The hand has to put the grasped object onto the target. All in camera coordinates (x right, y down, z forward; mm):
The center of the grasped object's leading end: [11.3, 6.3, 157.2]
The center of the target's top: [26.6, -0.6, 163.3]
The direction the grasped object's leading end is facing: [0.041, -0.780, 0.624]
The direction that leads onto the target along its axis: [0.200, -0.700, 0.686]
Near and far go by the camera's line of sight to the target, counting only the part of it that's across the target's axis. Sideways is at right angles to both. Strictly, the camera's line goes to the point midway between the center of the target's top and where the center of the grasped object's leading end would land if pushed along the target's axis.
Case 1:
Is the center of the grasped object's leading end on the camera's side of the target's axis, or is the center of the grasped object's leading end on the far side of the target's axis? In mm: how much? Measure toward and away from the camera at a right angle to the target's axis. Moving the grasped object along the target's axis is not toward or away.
far side, 0.9 mm
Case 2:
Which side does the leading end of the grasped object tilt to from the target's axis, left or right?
left
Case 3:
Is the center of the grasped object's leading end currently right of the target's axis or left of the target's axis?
left
